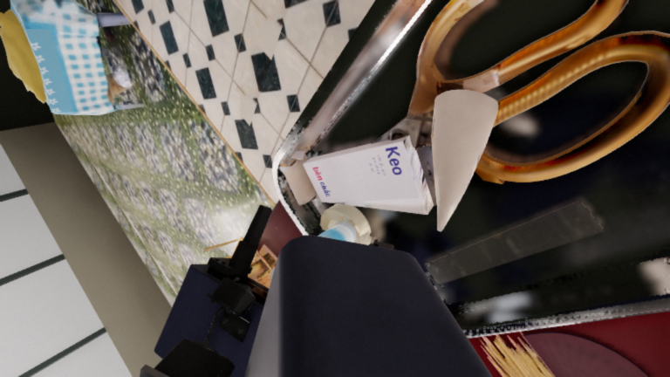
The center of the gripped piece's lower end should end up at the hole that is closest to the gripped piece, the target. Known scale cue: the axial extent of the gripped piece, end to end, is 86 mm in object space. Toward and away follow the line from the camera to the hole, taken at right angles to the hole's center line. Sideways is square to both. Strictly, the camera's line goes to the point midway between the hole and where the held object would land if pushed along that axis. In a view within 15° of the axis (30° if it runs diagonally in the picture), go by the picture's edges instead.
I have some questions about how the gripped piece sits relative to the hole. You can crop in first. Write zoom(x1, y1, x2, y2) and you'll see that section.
zoom(310, 160, 410, 260)
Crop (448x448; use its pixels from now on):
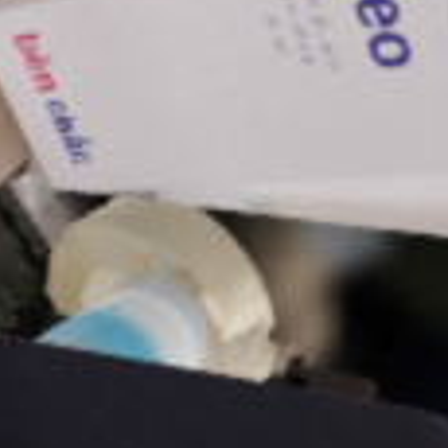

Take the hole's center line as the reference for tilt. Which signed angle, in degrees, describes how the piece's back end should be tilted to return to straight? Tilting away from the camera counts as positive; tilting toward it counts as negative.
+18°

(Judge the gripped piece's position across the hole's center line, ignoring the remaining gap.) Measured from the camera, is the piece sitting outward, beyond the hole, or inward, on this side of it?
Inward

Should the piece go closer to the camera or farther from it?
Farther
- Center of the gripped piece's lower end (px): (155, 333)
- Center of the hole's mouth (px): (132, 330)
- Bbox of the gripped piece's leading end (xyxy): [105, 279, 207, 386]
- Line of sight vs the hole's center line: 51 degrees
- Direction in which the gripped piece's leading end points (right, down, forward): [0.46, -0.18, 0.87]
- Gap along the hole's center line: 9.5 mm
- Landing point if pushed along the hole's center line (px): (186, 310)
